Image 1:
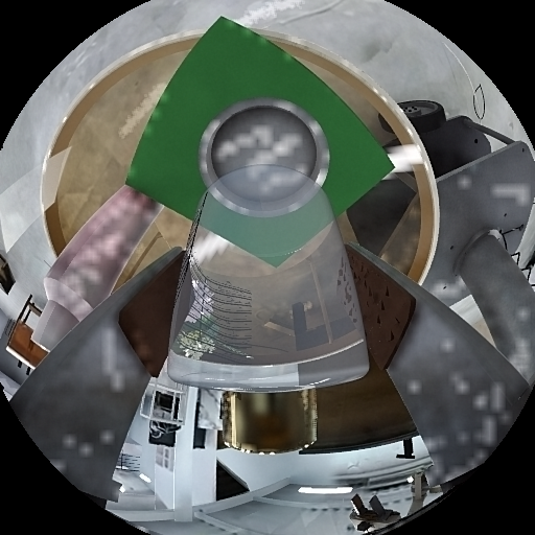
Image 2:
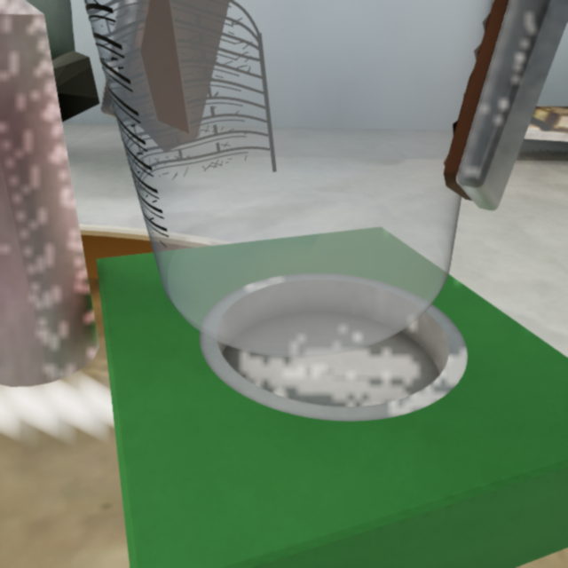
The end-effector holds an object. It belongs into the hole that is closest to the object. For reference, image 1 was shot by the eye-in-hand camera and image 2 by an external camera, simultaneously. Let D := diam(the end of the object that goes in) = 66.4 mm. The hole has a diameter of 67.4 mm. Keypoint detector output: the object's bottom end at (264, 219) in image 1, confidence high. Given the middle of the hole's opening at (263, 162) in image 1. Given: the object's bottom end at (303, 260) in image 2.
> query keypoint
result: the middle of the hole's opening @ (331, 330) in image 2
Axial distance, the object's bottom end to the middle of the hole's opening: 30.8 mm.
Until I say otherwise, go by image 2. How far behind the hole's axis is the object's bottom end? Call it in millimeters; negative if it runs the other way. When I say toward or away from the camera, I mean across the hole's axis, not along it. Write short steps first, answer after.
Image 2: leading end at (303, 260), hole at (331, 330)
Image 1: leading end at (264, 219), hole at (263, 162)
Let g be the gap along the axis, d the offset away from image 2's camera, and s the offset to the right in image 2
s ≈ -8.5 mm
In image 2 it looks 15.9 mm out along the axis: 0.85 g + 0.53 d + 0.02 s = 15.9
In image 1 it looks 28.4 mm out along the axis: 0.28 g - 0.84 d - 0.45 s = 28.4
Solving: g = 30.8 mm, d = -19.0 mm
=> -19.0
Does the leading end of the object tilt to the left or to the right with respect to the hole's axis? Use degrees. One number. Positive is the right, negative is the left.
4
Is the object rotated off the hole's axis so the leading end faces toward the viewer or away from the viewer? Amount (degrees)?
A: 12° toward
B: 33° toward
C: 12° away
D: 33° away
C
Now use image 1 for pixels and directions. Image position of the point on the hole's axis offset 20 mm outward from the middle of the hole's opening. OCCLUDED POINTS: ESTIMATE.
(263, 173)
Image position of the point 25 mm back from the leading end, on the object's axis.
(265, 261)
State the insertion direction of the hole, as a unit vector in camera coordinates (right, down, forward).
[-0.01, -0.72, 0.69]
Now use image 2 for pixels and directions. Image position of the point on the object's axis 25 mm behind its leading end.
(298, 164)
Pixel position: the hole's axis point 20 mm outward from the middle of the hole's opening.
(336, 269)
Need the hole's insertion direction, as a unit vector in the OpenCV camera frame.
[-0.03, 0.89, 0.46]
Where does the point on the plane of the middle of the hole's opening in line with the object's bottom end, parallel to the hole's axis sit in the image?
(298, 366)
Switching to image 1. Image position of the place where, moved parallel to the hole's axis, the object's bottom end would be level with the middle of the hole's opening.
(264, 193)
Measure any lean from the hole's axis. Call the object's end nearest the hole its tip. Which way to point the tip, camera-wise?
Away from the camera.
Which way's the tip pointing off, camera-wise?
Toward the camera.
